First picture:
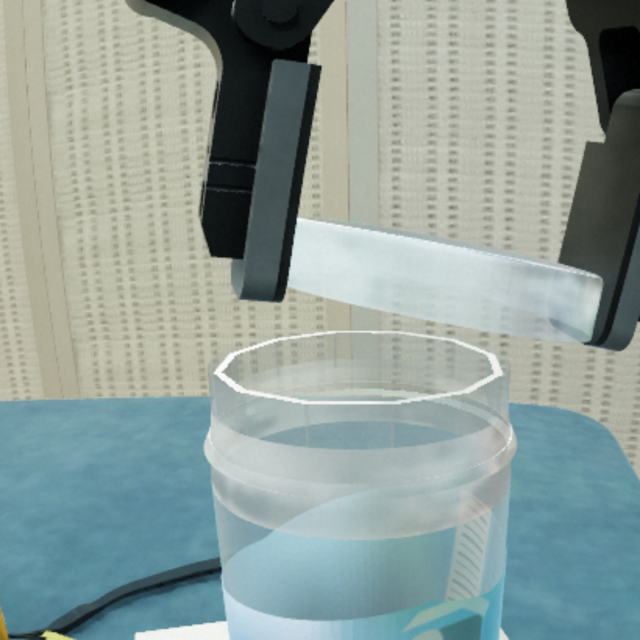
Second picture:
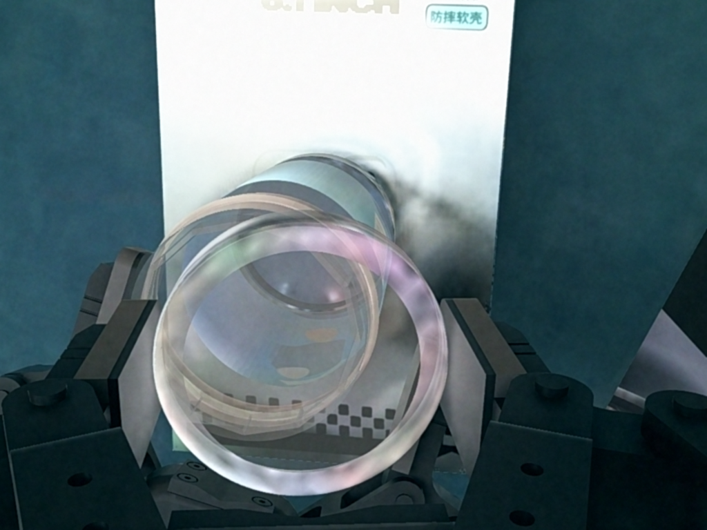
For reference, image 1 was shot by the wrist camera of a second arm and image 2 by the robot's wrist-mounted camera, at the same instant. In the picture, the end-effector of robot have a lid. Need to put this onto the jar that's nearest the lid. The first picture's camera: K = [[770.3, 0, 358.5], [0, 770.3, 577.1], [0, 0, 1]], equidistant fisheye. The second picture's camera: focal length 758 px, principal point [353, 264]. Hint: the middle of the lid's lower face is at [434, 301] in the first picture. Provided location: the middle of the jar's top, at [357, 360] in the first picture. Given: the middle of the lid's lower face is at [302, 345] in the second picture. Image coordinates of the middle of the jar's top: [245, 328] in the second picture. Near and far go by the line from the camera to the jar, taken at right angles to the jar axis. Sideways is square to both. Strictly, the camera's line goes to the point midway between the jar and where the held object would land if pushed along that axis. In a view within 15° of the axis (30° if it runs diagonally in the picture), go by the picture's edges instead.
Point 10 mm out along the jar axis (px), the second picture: [234, 345]
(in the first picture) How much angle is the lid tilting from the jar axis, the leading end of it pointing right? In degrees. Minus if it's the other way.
-10
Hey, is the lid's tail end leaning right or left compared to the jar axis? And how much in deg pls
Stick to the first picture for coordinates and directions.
Right, 10 degrees
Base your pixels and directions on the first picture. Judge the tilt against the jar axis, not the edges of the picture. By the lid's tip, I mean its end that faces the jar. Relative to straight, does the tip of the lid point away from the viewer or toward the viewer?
toward
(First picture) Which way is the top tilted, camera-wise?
Away from the camera.
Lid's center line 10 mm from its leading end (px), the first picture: [444, 245]
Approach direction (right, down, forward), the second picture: [0.10, -0.26, 0.96]
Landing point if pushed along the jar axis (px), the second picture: [310, 329]
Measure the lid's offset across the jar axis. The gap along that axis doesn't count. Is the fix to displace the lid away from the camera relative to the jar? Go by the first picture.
No
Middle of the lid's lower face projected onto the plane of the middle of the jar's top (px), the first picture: [433, 354]
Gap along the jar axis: 9.7 mm
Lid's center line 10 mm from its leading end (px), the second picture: [303, 364]
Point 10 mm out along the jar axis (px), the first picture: [356, 303]
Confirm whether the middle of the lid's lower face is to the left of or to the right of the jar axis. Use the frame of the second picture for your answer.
Right
